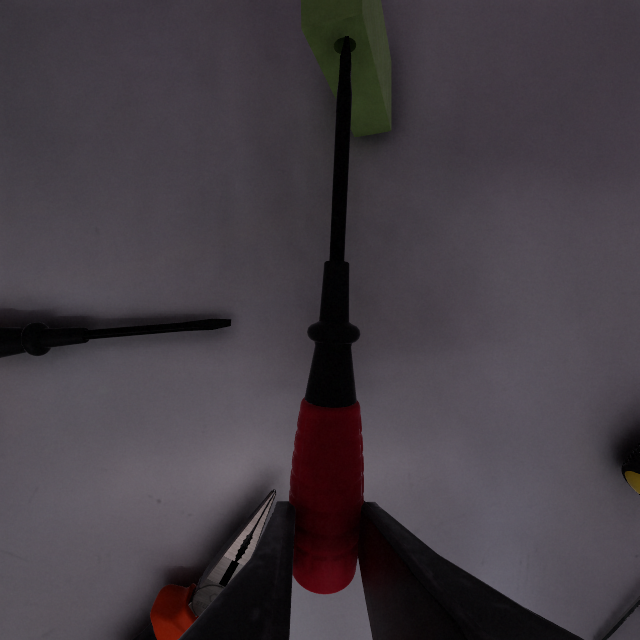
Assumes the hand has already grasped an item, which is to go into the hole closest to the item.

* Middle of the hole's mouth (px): (344, 45)
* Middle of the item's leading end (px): (346, 37)
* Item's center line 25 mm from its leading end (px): (343, 124)
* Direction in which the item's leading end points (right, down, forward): [0.04, -1.00, -0.05]
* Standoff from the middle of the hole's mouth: 2.5 mm
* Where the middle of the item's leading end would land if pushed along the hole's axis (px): (346, 28)
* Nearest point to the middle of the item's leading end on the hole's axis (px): (344, 54)

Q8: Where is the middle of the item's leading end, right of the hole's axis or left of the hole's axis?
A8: Right

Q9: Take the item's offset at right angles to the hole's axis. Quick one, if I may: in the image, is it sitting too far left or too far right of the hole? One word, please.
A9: right

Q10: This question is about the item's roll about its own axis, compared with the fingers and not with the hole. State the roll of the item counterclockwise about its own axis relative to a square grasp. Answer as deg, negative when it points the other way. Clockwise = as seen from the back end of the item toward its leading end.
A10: +12

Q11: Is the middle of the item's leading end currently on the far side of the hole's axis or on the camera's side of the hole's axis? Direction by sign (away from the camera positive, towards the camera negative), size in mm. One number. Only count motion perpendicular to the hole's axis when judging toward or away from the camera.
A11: -6.8

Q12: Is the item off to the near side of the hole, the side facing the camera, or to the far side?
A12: near

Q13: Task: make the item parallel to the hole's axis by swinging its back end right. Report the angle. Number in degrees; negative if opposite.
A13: +3

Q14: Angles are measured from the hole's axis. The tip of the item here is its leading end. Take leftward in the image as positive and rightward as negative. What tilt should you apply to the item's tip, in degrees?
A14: 3°

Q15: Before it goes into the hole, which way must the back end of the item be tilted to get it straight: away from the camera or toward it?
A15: The back end must be tilted 2° away from the camera.

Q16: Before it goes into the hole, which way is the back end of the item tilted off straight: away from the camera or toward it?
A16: The back end is tilted 2° toward the camera.
